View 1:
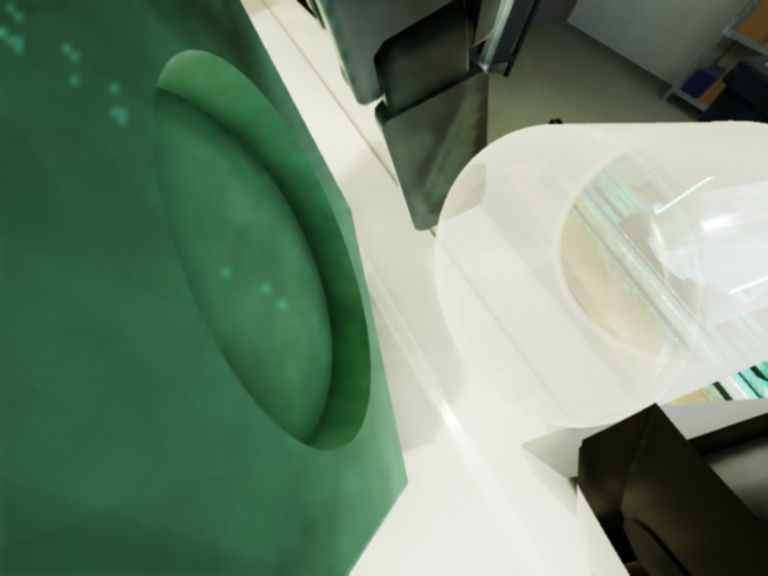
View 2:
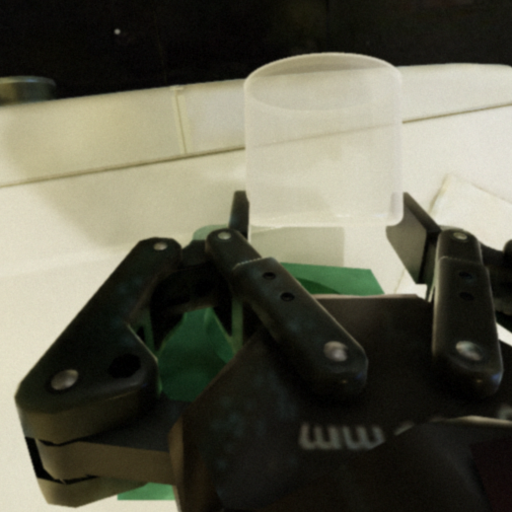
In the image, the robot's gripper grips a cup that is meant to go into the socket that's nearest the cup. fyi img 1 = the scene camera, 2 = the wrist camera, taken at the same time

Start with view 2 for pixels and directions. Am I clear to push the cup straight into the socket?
No. Tilt the cup's rear end 11.0° to the right and 24.0° nearer to the camera, pivoting on its leading end. Move the cup 5.5 mm to the left and 18.2 mm nearer to the camera. Then guide it straight in.
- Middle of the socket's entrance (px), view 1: [315, 259]
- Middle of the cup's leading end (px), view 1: [498, 284]
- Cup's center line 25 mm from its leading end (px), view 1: [579, 268]
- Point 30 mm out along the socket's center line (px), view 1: [462, 212]
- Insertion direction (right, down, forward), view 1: [-0.95, 0.29, 0.12]
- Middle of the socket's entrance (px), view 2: [291, 322]
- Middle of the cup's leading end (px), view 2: [323, 225]
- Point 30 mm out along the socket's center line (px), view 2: [303, 254]
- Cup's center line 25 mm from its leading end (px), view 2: [322, 164]
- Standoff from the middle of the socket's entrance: 35.0 mm
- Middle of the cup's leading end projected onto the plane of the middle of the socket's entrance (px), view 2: [309, 299]
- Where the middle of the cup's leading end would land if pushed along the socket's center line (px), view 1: [350, 327]
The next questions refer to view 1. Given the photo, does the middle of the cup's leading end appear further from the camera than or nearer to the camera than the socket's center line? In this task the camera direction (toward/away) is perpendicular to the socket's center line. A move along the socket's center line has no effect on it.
Further
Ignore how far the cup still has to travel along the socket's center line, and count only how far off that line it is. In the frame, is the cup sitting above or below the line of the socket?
Below
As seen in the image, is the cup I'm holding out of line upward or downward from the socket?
downward
